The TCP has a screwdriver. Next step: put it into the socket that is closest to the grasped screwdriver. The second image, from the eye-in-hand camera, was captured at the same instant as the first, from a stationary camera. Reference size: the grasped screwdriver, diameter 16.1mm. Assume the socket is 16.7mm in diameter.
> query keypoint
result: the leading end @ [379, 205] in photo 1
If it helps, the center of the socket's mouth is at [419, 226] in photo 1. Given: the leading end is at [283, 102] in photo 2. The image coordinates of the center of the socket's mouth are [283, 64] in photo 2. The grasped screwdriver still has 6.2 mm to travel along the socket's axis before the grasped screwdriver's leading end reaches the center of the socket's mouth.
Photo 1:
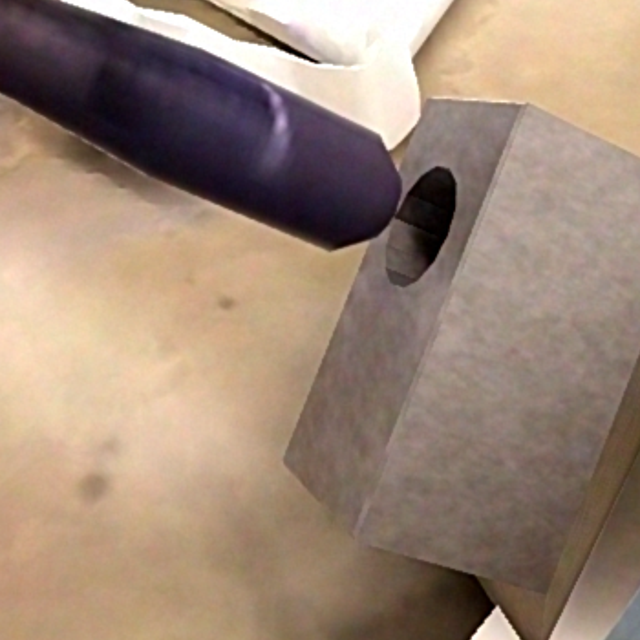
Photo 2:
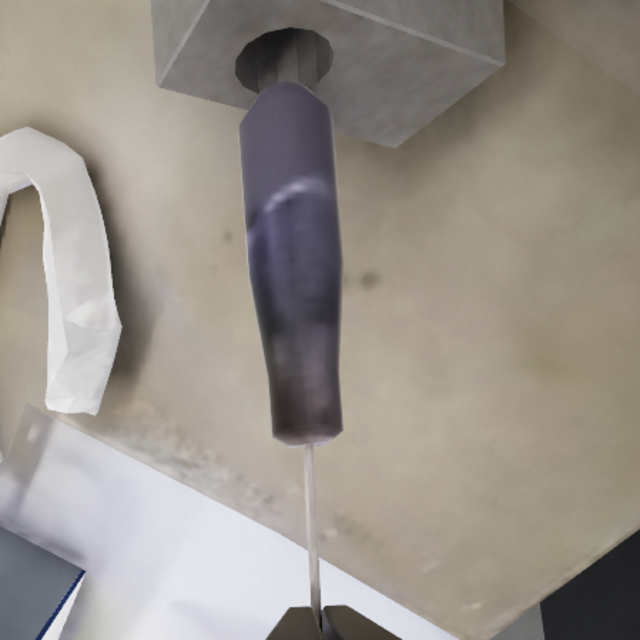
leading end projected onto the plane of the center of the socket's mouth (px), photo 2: [281, 63]

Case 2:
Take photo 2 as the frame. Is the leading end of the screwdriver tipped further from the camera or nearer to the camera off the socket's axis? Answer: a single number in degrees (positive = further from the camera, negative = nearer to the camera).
4
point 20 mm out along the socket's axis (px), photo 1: [280, 168]
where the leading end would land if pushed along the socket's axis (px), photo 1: [421, 222]
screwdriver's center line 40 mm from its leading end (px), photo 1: [81, 70]

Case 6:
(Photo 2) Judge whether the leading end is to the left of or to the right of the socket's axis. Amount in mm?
0 mm
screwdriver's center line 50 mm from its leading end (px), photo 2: [304, 398]
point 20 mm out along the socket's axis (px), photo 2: [290, 187]

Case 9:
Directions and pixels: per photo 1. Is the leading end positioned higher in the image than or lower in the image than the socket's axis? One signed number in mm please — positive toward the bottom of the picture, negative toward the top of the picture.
-1

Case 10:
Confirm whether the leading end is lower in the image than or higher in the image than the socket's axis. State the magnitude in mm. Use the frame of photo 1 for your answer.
higher, 1 mm
